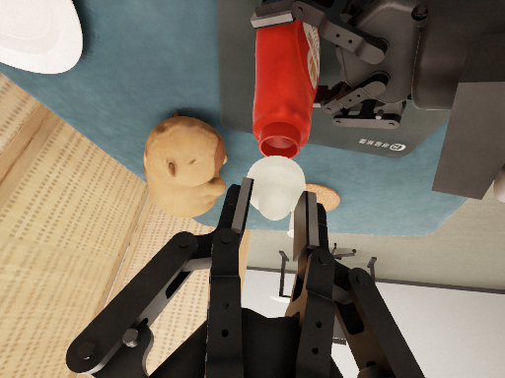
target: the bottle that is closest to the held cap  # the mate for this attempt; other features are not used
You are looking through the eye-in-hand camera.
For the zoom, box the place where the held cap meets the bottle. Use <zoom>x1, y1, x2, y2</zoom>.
<zoom>200, 80, 350, 230</zoom>
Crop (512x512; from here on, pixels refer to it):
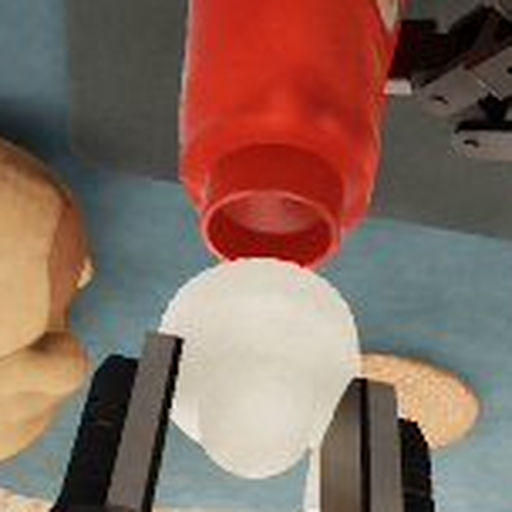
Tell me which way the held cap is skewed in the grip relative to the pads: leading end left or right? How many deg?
0°
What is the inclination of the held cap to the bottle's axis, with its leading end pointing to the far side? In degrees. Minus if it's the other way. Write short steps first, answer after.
If it were straight, the held cap would be seen about 61° from end-on
It's seen about 33° from end-on
Its back end leans 61 - 33 = 28° to the near side, so its leading end points to the far side
Answer: 28
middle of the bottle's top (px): [269, 235]
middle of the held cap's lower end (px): [257, 344]
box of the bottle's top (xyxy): [197, 189, 341, 275]
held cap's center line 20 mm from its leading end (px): [255, 405]
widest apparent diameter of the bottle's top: 144 px
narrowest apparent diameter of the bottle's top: 86 px
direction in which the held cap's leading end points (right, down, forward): [0.09, -0.57, 0.81]
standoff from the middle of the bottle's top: 26.6 mm
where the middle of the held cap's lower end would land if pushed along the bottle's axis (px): [269, 235]
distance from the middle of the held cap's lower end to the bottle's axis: 0.1 mm
